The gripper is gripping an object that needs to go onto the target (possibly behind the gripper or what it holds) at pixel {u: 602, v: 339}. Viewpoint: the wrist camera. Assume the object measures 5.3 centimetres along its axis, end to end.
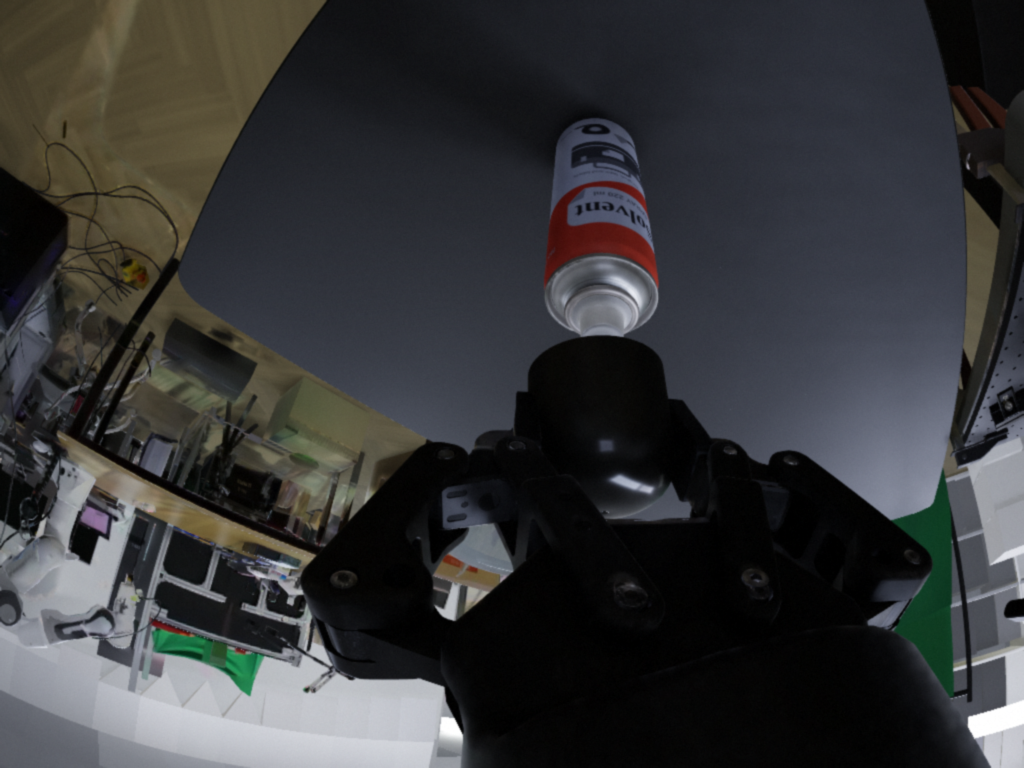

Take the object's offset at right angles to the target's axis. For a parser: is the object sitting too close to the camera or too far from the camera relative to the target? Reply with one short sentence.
It is too close to the camera.
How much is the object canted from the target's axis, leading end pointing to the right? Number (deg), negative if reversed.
-4
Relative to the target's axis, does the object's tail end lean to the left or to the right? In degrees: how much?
Right, 4 degrees
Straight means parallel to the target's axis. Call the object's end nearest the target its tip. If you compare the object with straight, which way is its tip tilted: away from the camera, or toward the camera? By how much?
Toward the camera, 2 degrees
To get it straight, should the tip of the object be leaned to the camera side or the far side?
Lean it 2° to the far side.
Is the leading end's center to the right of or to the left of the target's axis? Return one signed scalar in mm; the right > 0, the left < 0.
-2.4
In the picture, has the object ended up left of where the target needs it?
Yes
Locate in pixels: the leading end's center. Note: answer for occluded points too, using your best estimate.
[596, 377]
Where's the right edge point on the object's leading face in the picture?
[663, 374]
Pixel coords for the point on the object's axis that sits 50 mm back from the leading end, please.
[603, 503]
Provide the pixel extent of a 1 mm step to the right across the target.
2.4
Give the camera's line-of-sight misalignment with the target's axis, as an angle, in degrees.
50 degrees
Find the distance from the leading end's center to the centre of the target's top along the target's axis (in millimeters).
20.0 mm
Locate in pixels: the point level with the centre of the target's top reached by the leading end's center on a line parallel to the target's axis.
[596, 337]
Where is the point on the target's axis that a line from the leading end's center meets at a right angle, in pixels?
[602, 379]
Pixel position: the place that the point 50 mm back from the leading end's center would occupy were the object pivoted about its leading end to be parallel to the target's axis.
[592, 502]
